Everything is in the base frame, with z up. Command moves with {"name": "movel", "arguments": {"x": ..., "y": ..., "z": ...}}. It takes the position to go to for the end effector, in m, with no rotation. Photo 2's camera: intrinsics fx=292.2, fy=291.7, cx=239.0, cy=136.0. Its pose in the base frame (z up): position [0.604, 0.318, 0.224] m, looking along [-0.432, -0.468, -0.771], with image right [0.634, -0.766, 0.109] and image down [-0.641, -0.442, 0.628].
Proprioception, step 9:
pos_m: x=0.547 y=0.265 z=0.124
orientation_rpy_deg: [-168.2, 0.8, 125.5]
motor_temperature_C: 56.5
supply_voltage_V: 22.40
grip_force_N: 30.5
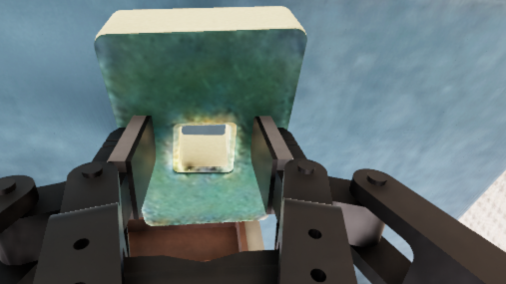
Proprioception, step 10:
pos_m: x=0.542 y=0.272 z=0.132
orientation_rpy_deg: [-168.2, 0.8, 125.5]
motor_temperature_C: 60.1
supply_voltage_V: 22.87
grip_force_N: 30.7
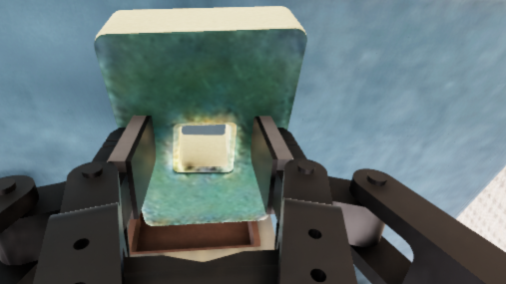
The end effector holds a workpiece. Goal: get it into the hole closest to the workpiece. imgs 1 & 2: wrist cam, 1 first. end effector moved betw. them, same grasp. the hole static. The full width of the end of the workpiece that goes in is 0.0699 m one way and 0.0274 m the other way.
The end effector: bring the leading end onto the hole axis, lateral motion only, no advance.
{"name": "movel", "arguments": {"x": 0.537, "y": 0.279, "z": 0.135}}
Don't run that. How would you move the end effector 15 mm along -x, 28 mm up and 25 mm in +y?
{"name": "movel", "arguments": {"x": 0.527, "y": 0.297, "z": 0.160}}
